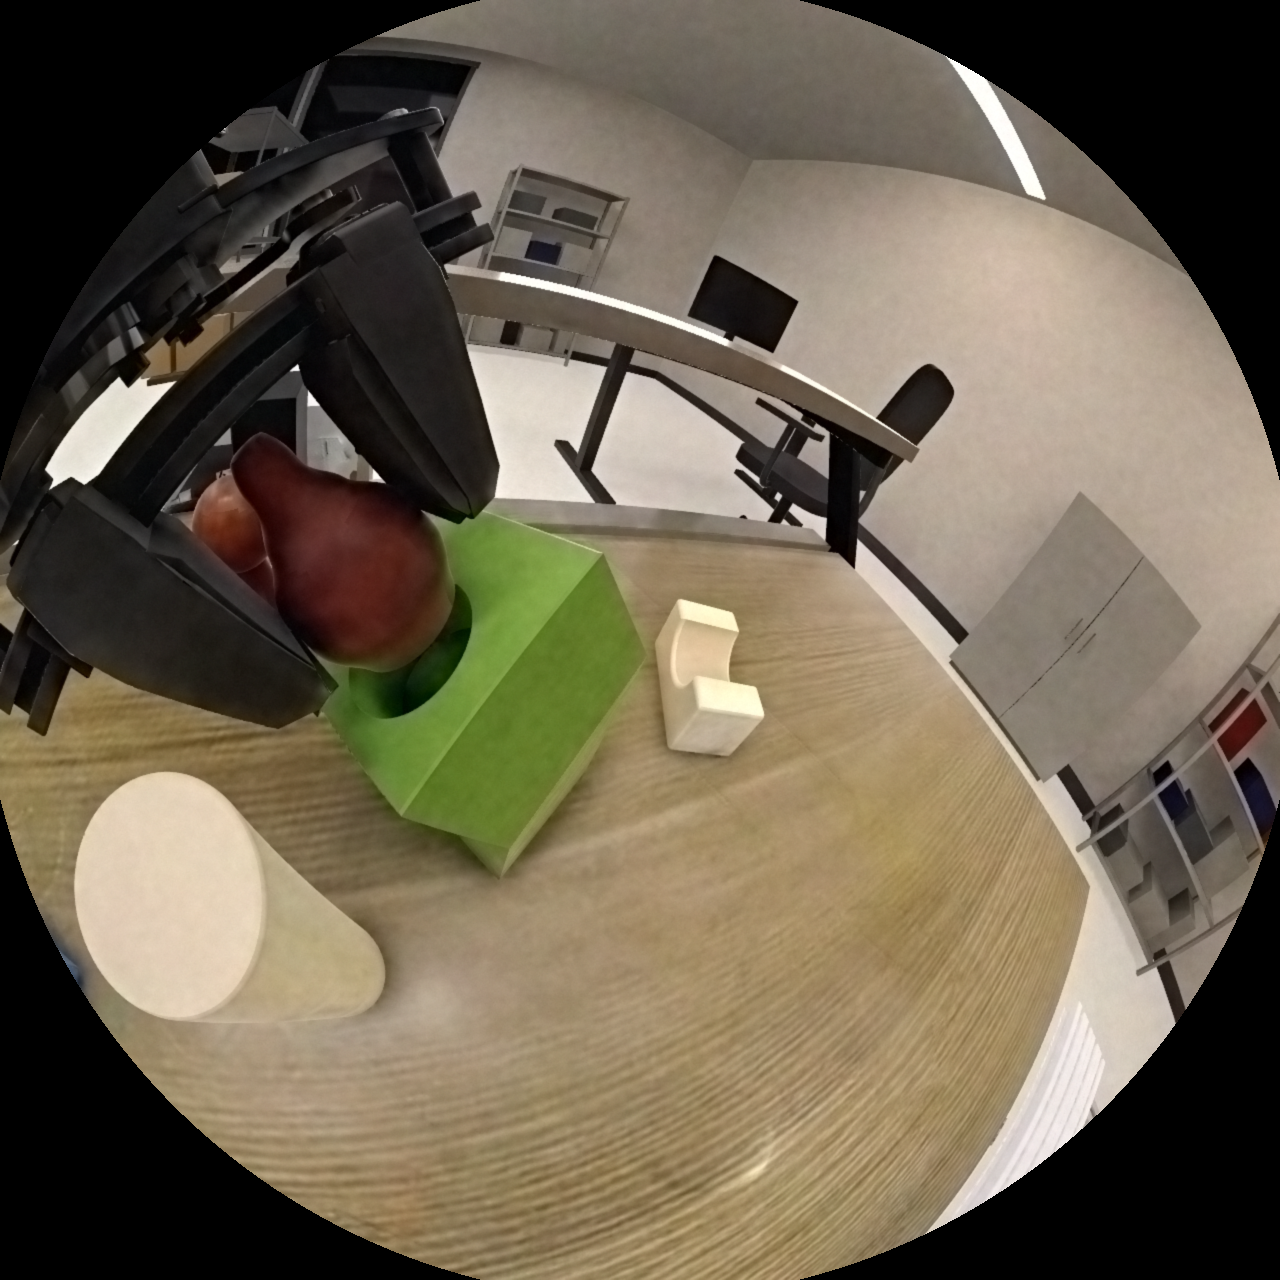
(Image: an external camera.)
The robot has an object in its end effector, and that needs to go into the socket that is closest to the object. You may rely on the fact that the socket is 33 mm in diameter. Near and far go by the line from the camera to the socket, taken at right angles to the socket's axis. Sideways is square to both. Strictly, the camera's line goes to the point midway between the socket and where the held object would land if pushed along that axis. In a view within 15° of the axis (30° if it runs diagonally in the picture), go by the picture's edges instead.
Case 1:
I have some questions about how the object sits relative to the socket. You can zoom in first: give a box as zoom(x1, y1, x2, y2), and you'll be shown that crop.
zoom(120, 360, 630, 870)
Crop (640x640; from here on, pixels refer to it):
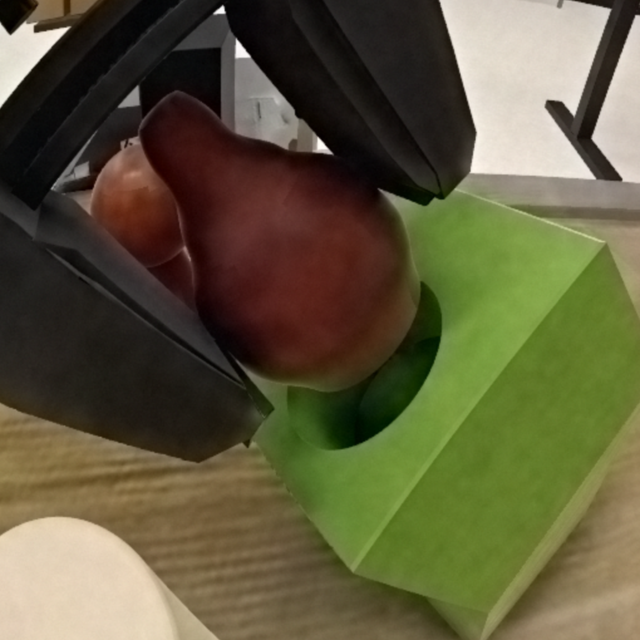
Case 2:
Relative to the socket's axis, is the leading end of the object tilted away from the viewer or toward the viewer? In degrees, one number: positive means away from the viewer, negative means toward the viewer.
-0.9
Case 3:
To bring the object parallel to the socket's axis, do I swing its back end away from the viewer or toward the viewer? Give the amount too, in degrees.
Toward, 0.9°
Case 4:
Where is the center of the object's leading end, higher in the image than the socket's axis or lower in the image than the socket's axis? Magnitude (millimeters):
Higher, 4.0 mm
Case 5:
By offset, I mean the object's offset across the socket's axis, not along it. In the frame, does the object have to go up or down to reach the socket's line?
It has to go down in the frame.
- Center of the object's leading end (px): [355, 320]
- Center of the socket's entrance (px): [357, 356]
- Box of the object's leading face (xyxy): [296, 255, 422, 394]
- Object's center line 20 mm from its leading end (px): [273, 239]
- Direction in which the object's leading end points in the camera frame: [0.24, 0.51, 0.83]
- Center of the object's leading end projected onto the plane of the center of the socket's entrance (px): [374, 338]
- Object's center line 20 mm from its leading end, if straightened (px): [275, 239]
